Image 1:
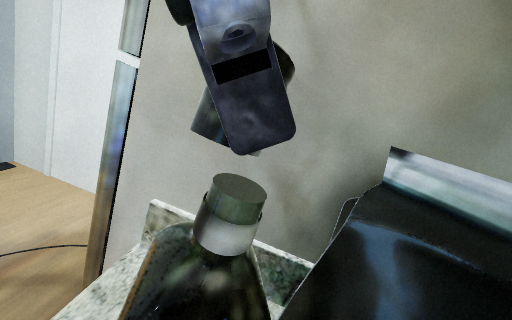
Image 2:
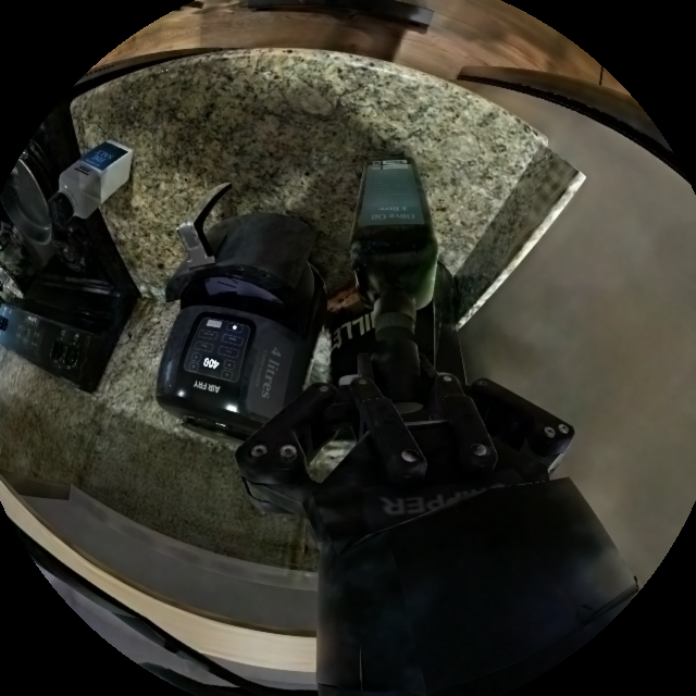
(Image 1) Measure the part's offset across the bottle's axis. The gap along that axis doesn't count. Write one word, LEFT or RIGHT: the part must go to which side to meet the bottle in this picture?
RIGHT
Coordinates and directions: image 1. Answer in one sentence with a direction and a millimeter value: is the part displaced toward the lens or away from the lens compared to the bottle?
It is displaced 4 mm toward the lens.
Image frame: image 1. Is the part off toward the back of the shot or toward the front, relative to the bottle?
Toward the front
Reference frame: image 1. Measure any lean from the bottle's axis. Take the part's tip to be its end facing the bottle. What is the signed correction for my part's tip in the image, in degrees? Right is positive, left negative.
3°
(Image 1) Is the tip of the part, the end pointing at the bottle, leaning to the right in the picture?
No
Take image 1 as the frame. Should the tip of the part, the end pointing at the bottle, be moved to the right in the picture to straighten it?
Yes
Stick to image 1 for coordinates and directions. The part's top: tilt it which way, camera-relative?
Toward the camera.
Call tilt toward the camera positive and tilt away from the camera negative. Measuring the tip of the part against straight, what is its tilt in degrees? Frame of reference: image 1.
+7°
